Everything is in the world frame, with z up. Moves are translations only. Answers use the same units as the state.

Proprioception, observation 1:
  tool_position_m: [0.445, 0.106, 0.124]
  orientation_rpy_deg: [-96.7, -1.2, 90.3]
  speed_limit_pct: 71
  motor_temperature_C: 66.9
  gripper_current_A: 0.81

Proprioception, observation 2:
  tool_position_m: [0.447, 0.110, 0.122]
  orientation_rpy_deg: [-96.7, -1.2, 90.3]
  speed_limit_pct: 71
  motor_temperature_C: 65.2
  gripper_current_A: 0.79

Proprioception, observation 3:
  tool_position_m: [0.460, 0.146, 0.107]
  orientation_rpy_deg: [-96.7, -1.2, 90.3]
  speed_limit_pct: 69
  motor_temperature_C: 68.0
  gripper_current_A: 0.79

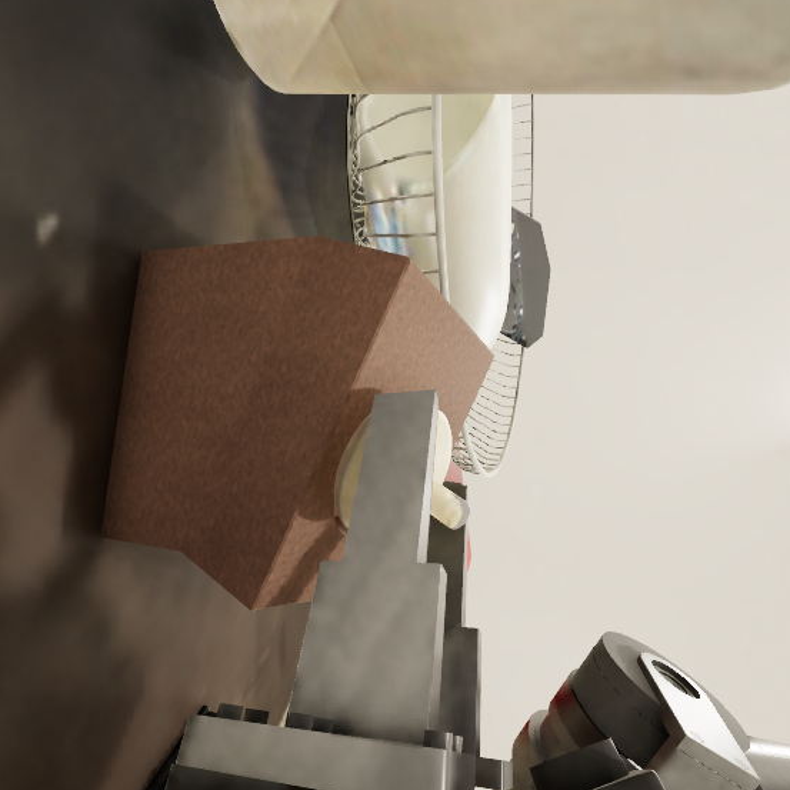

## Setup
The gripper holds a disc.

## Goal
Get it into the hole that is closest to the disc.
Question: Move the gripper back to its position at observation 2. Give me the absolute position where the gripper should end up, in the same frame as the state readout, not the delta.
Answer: [0.447, 0.110, 0.122]
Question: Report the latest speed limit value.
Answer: 69%
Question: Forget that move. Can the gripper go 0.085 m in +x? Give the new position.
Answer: [0.545, 0.146, 0.107]
